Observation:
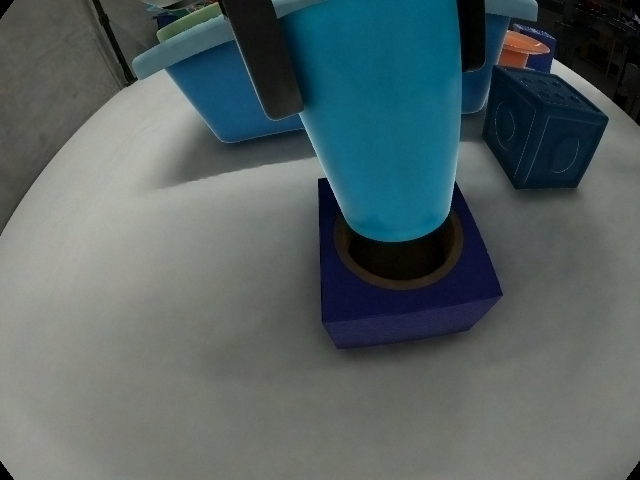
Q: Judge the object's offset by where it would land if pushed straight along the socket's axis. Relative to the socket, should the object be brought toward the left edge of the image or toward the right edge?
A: It should be brought toward the right edge.
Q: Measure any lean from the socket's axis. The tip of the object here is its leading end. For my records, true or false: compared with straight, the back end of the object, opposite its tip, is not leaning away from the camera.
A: False
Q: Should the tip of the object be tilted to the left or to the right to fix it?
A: The tip should be tilted to the left.
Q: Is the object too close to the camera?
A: No.
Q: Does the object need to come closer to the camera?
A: Yes.
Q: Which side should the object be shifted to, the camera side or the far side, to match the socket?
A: The camera side, 2.0 mm.
